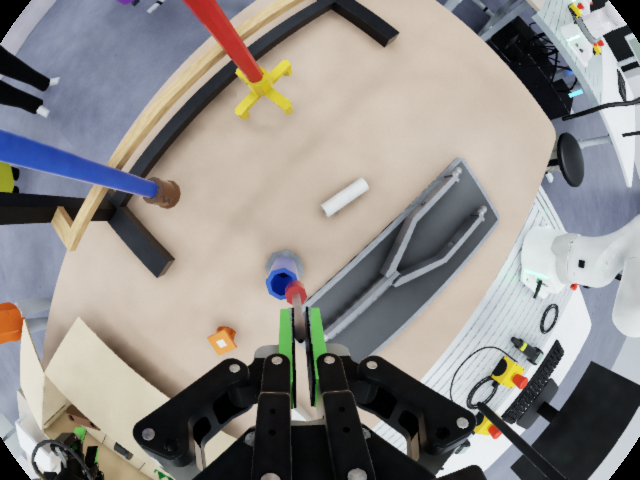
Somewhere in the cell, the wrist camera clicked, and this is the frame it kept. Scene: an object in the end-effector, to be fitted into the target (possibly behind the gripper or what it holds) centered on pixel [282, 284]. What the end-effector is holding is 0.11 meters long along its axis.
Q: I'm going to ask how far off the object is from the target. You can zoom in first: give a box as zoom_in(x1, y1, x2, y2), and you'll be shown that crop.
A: zoom_in(250, 230, 350, 330)
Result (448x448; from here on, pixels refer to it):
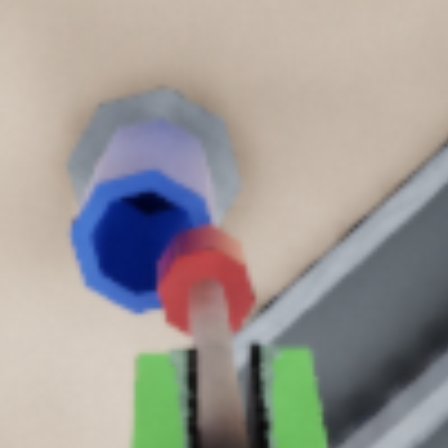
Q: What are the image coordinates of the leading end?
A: [203, 267]
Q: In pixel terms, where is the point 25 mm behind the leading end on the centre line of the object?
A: [207, 301]
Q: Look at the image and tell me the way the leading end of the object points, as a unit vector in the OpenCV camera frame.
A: [-0.12, -0.07, 0.99]
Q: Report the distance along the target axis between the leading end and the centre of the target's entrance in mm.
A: Unclear when looking along the axis: probably 0 to 5 mm. A side view would settle it.
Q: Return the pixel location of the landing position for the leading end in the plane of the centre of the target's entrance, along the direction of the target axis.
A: [203, 266]
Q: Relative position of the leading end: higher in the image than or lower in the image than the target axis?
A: lower
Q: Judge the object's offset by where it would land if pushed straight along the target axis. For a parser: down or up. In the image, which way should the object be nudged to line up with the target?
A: up
